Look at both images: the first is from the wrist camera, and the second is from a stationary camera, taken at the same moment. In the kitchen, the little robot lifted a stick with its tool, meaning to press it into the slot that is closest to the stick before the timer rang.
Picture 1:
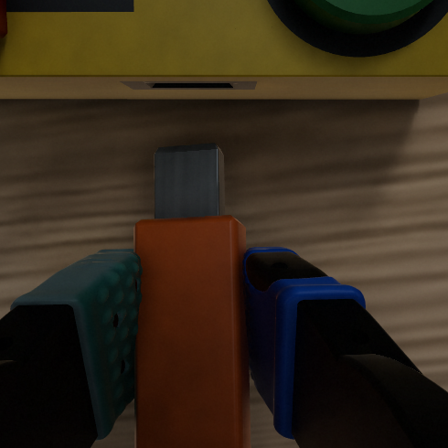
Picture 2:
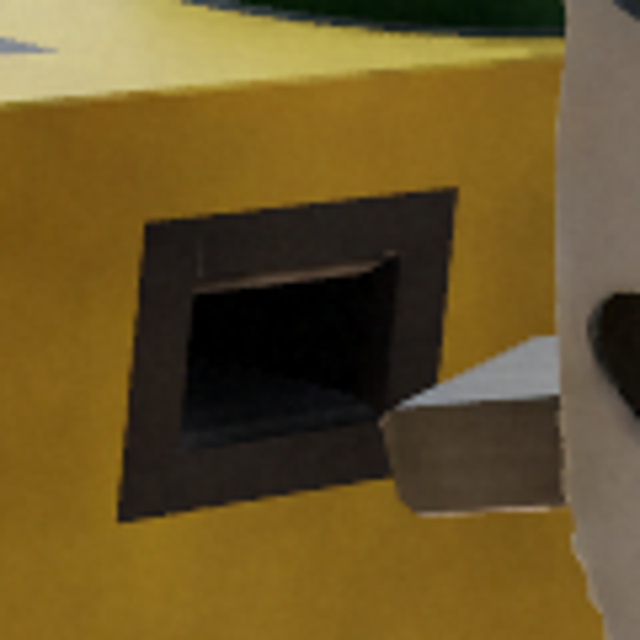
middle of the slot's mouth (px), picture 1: [190, 85]
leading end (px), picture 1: [189, 147]
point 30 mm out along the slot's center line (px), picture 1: [192, 245]
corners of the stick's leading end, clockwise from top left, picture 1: [153, 146], [217, 140], [224, 148], [162, 153]
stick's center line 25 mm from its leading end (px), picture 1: [191, 278]
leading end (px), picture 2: [453, 428]
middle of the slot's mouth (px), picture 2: [291, 350]
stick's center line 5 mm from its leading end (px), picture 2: [534, 422]
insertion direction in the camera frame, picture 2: [-0.79, -0.13, 0.60]
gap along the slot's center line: 11.3 mm
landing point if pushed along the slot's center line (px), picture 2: [281, 382]
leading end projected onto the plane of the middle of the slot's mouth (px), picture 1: [188, 86]
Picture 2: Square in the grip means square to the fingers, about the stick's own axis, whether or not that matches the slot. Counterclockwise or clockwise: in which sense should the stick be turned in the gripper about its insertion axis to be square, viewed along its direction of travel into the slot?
Clockwise
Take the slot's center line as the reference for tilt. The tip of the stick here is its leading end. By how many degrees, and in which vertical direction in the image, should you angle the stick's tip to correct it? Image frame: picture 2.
15° up
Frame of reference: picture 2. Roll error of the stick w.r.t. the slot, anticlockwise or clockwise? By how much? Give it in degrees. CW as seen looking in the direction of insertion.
11° anticlockwise
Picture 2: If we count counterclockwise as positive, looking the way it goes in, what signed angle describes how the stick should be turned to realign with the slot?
-11°
